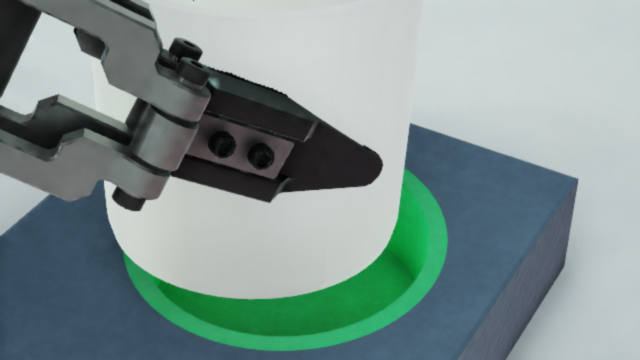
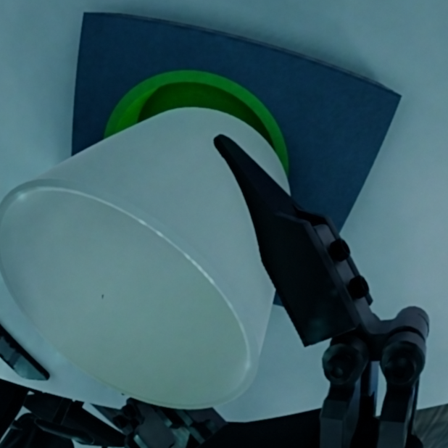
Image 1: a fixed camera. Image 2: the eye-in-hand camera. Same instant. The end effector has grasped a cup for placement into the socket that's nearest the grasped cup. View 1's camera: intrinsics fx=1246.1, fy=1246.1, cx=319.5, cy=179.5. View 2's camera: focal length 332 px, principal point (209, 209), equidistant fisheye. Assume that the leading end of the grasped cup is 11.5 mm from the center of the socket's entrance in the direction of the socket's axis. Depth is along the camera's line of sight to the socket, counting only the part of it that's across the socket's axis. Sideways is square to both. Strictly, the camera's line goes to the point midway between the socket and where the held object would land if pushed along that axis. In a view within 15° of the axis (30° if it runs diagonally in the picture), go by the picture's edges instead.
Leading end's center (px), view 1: (253, 215)
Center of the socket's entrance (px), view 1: (285, 232)
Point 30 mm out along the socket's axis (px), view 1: (283, 145)
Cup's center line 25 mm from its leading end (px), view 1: (254, 134)
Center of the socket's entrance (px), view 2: (189, 168)
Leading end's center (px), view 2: (202, 192)
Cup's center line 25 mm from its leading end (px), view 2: (179, 222)
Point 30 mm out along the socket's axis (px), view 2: (169, 199)
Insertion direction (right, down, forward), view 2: [0.20, -0.50, 0.84]
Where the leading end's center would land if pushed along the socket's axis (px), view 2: (208, 181)
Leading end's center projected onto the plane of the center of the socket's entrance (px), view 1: (255, 247)
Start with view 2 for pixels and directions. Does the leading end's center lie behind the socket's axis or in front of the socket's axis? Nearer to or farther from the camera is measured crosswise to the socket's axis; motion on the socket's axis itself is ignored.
Behind
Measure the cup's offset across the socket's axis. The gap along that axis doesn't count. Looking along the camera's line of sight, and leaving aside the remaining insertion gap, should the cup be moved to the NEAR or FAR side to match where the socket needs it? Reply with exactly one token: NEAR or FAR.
NEAR
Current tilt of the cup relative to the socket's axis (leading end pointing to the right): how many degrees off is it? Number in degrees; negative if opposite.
6.3
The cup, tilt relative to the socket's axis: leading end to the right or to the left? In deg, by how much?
6.3° right
